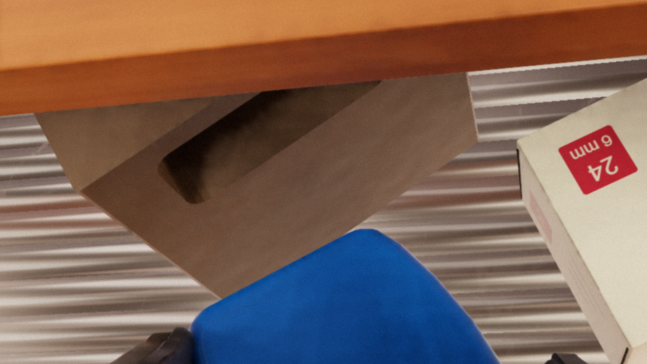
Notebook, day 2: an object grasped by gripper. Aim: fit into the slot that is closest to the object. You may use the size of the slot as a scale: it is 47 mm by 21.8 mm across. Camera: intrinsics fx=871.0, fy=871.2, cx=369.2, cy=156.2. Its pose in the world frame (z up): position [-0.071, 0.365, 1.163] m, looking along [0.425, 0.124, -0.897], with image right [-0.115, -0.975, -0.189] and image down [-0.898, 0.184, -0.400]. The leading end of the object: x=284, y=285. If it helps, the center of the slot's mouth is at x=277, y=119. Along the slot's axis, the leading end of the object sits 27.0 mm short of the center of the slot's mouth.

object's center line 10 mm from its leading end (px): x=310, y=331
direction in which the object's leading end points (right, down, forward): [-0.51, -0.72, 0.47]
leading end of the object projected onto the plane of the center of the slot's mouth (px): x=214, y=175
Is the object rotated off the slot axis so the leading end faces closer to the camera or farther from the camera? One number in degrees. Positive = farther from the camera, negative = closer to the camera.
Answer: 2
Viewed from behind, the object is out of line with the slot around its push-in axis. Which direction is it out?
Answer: Clockwise
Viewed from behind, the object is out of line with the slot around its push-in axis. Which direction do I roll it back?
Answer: Counterclockwise
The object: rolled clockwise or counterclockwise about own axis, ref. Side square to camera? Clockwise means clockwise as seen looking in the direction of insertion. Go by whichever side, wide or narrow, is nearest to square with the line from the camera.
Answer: clockwise
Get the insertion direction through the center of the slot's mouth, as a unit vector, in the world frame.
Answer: [0.90, 0.44, 0.00]
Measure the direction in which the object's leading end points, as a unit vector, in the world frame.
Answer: [0.91, 0.42, -0.04]
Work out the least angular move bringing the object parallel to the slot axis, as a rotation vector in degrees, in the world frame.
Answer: [1, -2, 2]
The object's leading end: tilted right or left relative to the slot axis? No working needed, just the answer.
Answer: right
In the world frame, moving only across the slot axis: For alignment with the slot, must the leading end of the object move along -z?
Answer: no
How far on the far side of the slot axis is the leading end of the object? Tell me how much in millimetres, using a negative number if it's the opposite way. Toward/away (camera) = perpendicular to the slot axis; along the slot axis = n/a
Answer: 5
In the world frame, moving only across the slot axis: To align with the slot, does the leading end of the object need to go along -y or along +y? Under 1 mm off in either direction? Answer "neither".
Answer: -y
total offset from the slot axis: 17 mm
